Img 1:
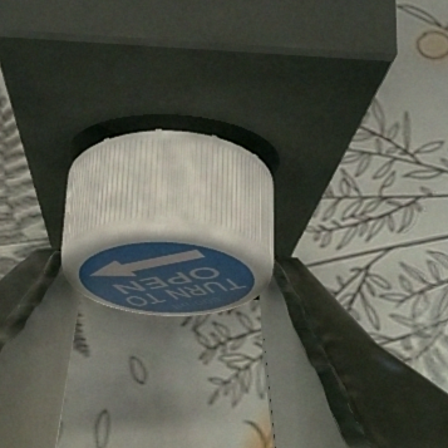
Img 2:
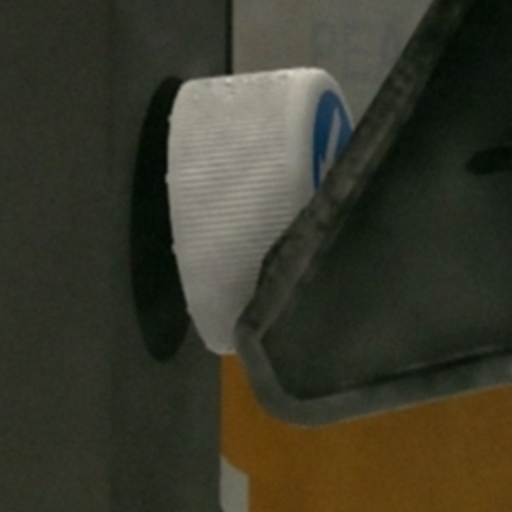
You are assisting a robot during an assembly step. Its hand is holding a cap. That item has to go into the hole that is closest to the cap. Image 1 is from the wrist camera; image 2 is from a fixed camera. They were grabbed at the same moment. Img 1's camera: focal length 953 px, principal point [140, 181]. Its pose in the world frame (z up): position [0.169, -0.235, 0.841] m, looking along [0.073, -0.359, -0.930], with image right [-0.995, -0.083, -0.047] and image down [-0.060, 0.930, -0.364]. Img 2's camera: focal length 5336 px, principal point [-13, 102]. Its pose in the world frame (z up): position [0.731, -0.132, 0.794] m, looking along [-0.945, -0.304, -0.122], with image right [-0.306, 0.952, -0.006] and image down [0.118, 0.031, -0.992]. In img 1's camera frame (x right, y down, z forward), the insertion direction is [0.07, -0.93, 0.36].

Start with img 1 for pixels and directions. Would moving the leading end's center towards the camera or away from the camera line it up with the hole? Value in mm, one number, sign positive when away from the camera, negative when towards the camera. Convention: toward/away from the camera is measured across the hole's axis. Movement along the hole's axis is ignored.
0.3
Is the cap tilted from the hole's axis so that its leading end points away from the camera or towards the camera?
Away
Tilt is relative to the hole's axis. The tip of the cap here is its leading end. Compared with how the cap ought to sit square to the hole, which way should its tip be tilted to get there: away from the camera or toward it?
Toward it
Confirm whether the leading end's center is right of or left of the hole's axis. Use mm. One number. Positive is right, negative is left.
-0.3
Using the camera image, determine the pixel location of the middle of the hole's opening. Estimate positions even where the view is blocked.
[173, 159]
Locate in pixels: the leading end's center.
[170, 183]
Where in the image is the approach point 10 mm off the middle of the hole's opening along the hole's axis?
[169, 222]
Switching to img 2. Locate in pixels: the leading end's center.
[203, 217]
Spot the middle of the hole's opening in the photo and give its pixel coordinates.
[168, 219]
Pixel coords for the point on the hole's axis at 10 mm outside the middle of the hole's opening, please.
[257, 222]
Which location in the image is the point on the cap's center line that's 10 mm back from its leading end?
[291, 207]
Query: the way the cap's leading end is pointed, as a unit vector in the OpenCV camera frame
[-0.95, 0.11, 0.28]
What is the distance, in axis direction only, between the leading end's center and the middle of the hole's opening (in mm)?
4.0 mm
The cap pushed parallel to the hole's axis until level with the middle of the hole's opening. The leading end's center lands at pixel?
[167, 216]
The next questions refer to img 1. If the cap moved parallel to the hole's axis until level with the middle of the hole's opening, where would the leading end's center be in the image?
[171, 158]
